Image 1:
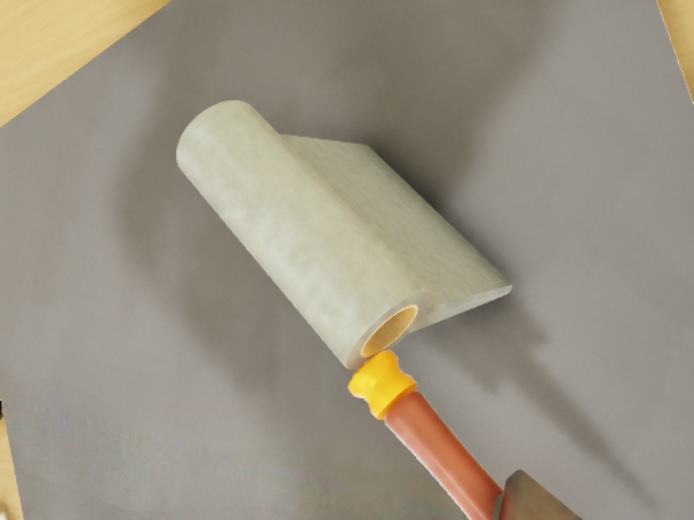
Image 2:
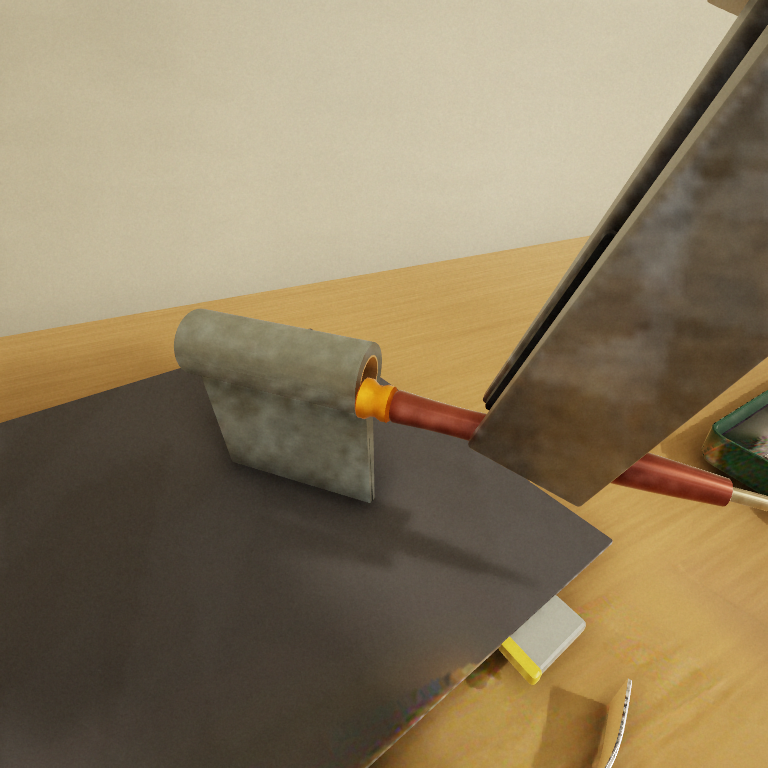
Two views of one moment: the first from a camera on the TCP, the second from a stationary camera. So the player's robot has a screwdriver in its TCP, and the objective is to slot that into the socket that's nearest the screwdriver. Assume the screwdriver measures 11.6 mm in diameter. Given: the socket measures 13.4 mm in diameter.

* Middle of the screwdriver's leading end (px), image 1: [368, 367]
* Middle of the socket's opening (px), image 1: [389, 331]
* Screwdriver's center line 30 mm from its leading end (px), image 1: [473, 489]
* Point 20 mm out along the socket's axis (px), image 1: [460, 410]
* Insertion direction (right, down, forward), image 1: [-0.62, -0.68, 0.40]
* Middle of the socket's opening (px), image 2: [369, 379]
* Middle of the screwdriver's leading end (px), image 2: [361, 397]
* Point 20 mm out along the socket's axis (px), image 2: [434, 393]
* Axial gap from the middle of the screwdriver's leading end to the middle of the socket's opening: 1.4 mm
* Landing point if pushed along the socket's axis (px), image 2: [357, 396]
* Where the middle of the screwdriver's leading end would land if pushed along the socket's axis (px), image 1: [364, 362]
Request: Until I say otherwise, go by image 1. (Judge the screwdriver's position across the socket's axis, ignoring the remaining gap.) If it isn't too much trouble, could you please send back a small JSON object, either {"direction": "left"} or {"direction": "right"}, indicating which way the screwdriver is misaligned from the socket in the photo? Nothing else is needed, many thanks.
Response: {"direction": "left"}
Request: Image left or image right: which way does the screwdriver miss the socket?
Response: Image left
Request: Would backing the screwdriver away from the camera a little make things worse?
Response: Yes
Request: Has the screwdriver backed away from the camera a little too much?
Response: Yes
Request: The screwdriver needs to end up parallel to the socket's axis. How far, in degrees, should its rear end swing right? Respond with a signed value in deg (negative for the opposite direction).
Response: 0
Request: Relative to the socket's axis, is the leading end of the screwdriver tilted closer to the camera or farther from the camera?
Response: Closer
